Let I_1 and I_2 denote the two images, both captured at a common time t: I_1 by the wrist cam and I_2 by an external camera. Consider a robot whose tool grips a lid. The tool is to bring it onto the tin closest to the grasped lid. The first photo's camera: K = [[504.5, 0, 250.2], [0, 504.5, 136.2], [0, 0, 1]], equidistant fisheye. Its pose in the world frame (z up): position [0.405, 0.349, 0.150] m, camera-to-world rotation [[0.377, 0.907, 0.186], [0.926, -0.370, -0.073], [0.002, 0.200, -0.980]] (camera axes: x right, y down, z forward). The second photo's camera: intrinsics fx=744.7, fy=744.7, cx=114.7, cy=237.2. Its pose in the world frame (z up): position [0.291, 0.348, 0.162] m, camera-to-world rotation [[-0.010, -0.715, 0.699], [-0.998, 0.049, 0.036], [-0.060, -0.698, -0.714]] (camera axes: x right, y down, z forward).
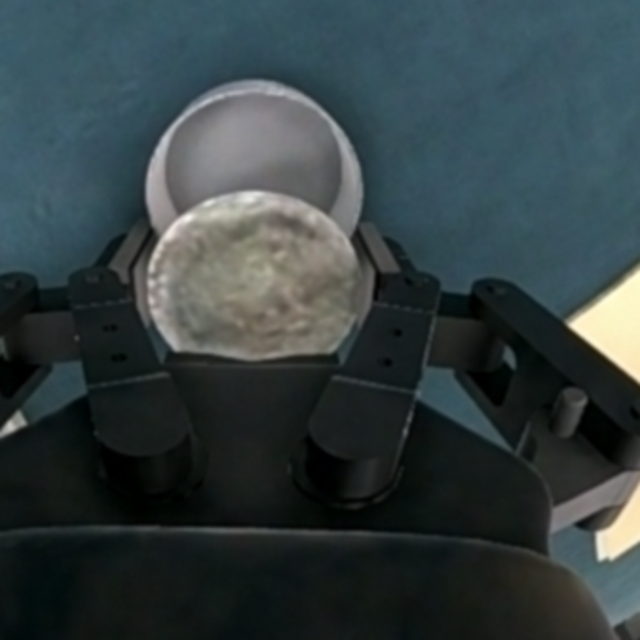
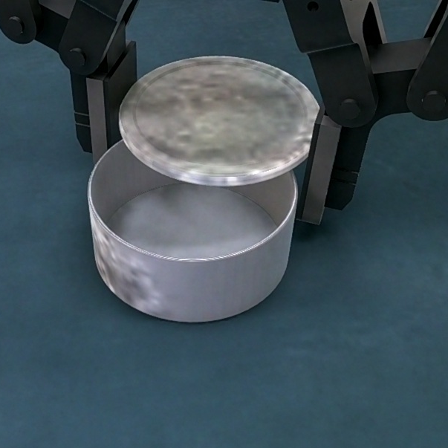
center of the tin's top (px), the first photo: (254, 198)
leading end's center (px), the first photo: (254, 292)
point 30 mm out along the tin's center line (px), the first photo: (255, 245)
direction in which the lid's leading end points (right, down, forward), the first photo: [0.02, -0.20, 0.98]
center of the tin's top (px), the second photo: (191, 183)
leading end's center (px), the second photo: (218, 119)
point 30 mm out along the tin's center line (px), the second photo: (193, 92)
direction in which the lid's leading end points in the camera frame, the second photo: [0.05, 0.69, 0.72]
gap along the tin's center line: 3.1 mm
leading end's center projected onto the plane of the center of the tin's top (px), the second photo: (218, 127)
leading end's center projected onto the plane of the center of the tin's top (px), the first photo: (254, 287)

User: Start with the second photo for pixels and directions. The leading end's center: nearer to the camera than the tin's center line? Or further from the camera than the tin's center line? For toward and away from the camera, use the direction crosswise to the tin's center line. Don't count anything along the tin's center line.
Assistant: further

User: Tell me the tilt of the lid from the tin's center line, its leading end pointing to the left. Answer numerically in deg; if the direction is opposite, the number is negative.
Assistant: 1

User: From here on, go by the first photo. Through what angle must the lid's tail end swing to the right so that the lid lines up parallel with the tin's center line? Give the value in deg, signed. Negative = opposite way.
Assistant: 1
